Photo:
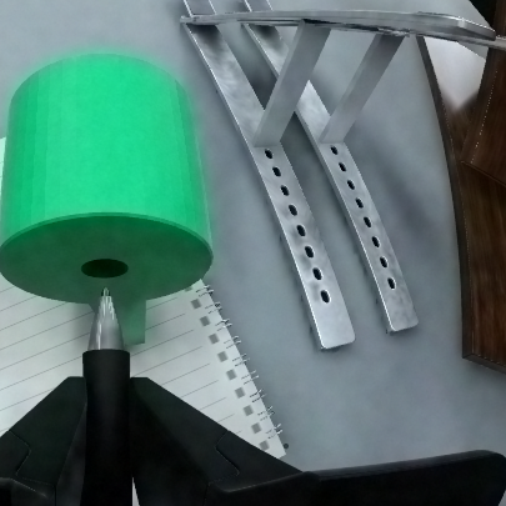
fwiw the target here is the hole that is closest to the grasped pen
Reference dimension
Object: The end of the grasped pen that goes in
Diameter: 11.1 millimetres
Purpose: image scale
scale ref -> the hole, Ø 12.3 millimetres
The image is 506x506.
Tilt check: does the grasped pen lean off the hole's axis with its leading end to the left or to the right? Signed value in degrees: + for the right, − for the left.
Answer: 0

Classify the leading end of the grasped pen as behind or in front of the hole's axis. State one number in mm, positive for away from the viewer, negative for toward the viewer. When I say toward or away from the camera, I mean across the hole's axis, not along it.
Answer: -4.6

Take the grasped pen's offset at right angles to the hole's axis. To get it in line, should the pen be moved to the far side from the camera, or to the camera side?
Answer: To the far side from the camera, 4.6 mm.
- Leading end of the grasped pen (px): (105, 286)
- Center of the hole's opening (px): (104, 268)
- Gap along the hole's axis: 6.7 mm
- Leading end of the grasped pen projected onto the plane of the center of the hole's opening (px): (105, 261)
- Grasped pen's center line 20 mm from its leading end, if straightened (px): (106, 367)
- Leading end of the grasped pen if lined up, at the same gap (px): (105, 293)
